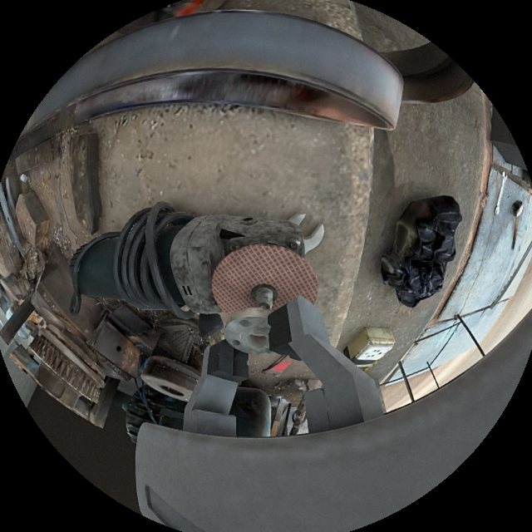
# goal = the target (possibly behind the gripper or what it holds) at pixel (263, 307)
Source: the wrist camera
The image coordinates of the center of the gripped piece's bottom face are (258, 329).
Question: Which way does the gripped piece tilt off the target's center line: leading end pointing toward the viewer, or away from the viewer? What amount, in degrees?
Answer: 1° toward
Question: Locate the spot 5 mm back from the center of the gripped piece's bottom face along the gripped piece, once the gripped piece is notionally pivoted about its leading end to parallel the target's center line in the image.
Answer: (257, 338)
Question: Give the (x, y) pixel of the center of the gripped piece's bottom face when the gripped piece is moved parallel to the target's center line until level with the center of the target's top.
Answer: (261, 302)
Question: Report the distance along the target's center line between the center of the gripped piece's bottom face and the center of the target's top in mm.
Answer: 19 mm
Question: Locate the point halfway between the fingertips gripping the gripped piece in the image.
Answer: (256, 329)
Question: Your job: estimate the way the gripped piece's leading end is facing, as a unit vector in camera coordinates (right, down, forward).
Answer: [0.05, -0.55, 0.83]
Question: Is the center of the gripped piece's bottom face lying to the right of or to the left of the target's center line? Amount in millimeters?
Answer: 1 mm left
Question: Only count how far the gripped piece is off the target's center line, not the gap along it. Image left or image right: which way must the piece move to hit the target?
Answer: Image right
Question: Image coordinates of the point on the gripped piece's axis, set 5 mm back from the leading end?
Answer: (257, 338)
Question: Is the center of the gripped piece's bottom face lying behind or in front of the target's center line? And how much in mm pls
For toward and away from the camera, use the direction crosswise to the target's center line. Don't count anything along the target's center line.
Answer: 4 mm in front
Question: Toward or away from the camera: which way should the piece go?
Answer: Away from the camera
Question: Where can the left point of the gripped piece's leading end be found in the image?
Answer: (226, 326)
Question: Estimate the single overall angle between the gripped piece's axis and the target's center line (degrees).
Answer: 1
